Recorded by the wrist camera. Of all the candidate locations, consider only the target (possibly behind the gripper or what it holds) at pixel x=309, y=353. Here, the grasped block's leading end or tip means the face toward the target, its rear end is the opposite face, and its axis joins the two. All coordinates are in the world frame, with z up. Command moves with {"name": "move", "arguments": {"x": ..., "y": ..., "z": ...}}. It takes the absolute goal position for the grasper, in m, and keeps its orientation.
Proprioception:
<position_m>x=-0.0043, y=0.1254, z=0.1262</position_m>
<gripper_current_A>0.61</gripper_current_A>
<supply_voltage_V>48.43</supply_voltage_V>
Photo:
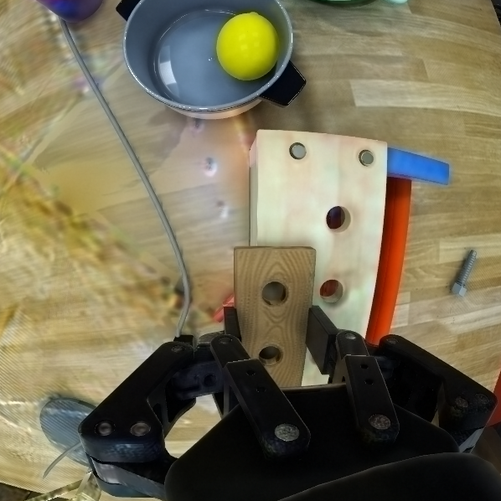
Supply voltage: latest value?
48.43 V
